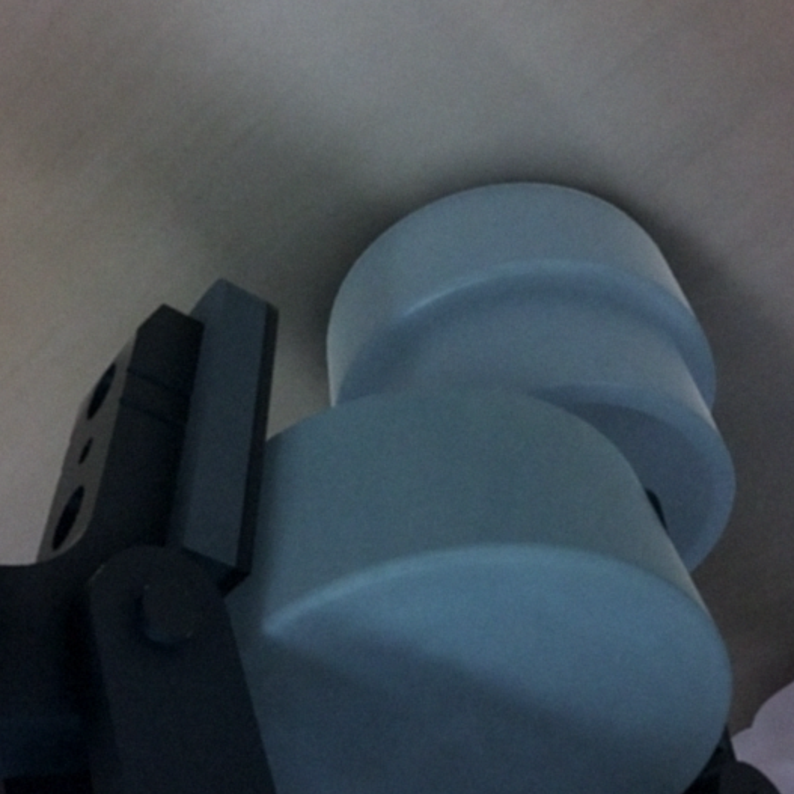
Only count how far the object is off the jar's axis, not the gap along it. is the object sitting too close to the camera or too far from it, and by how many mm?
too close to the camera, 6.7 mm
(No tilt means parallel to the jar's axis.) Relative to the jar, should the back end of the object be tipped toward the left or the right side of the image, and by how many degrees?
Toward the left side, 4 degrees
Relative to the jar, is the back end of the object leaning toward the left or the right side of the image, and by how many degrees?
Toward the right side, 4 degrees
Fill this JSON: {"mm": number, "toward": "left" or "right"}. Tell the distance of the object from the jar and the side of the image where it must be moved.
{"mm": 17.1, "toward": "right"}
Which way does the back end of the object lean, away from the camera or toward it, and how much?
Toward the camera, 3 degrees.
